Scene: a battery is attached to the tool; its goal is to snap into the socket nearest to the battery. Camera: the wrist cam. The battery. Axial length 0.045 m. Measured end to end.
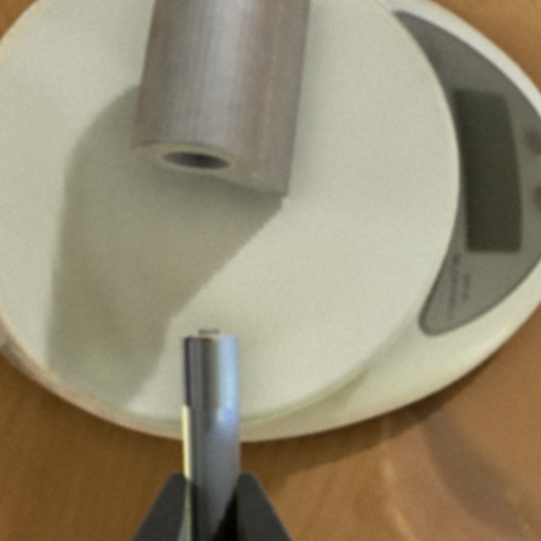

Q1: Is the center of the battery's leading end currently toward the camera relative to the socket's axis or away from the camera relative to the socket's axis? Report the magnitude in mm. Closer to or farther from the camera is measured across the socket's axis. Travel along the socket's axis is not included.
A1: Away, 6.1 mm
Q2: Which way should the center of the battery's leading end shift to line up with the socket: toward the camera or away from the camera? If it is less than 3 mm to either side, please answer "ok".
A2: Toward
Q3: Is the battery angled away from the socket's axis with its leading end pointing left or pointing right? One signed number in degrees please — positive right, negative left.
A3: -7.8
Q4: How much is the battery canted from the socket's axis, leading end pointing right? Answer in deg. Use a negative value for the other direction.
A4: -7.8
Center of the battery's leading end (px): (208, 328)
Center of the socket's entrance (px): (195, 160)
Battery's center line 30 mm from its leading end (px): (211, 499)
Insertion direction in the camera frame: [0.13, -0.99, -0.10]
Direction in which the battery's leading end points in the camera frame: [-0.01, -0.99, -0.10]
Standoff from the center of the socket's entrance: 26.7 mm
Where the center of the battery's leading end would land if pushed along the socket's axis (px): (228, 172)
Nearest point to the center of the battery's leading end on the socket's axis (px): (173, 326)
